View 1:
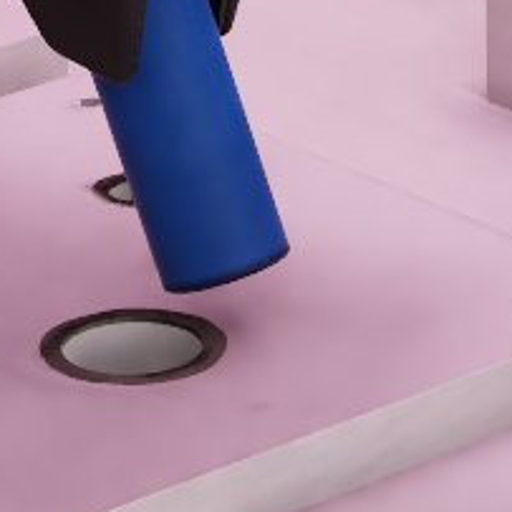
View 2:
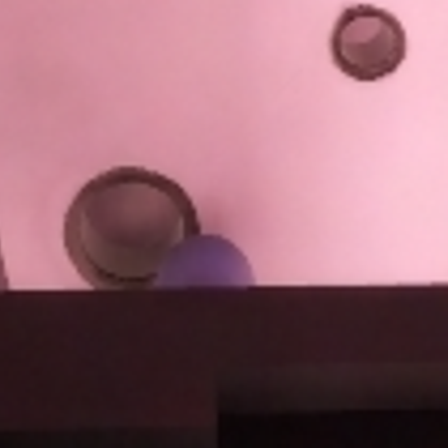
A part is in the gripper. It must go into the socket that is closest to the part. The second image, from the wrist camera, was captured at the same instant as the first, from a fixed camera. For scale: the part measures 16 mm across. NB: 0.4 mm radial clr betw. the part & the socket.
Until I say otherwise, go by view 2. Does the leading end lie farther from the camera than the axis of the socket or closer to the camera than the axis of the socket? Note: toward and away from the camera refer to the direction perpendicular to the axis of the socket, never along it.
Farther
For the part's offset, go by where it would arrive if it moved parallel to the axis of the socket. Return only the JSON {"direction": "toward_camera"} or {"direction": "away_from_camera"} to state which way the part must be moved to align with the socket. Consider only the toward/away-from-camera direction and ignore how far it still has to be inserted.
{"direction": "toward_camera"}
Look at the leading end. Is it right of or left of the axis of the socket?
Right
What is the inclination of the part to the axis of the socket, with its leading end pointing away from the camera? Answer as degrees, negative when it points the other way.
21
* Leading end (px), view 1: (228, 272)
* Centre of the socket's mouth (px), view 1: (132, 345)
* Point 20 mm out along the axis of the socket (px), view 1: (125, 189)
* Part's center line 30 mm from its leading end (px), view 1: (148, 35)
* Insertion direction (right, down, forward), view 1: [0.06, 0.94, 0.34]
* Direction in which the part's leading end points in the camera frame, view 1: [0.32, 0.94, 0.09]
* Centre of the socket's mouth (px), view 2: (132, 232)
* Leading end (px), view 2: (205, 289)
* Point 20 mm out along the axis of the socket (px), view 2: (128, 315)
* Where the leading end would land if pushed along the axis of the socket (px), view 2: (203, 262)
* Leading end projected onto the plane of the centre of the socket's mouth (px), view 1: (229, 324)
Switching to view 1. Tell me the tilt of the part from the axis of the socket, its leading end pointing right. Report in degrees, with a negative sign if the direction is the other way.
16
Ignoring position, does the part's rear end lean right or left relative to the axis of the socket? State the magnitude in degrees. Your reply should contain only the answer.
Left, 16 degrees
